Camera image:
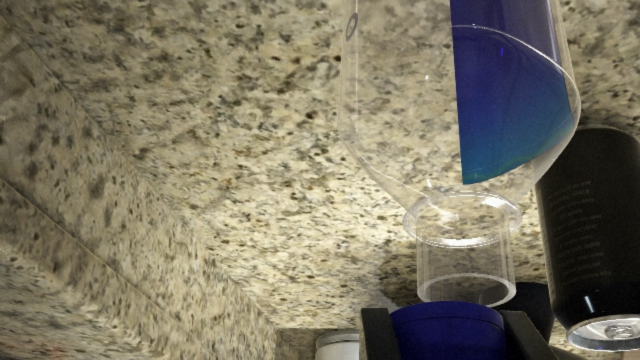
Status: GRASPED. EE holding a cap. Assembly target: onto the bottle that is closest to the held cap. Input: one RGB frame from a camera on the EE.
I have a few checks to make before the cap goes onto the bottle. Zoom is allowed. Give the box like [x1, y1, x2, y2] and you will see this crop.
[320, 130, 550, 360]
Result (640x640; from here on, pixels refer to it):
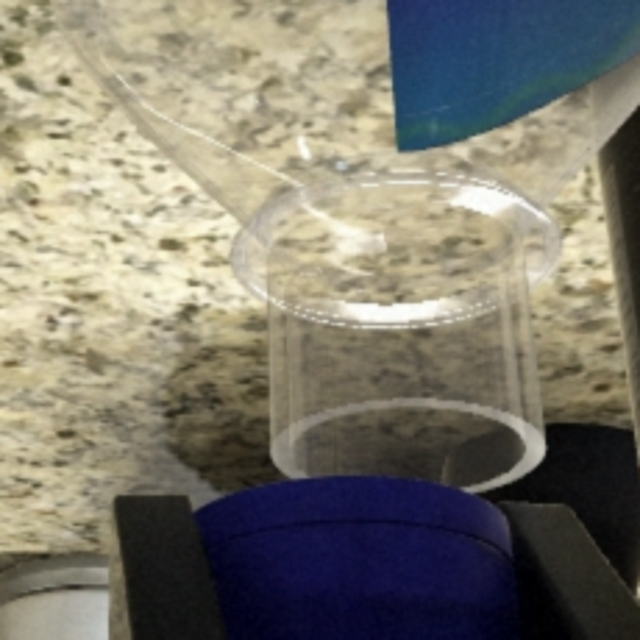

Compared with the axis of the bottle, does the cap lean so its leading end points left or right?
Left

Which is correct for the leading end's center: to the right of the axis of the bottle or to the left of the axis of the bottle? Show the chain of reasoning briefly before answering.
Leading end at [339, 534], bottle at [406, 452]
Gap along the axis ≈ 8.5 mm
Pushed straight on, it lands at [335, 447]
Its miss has a component of 70.1 px left
Scale that way ≈ 10.87 px/mm
Offset = 70.1 / 10.87 = 6.4 mm
Answer: Left

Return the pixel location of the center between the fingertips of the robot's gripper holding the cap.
[327, 592]

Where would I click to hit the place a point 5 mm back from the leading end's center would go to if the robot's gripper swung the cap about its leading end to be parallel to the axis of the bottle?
[342, 588]
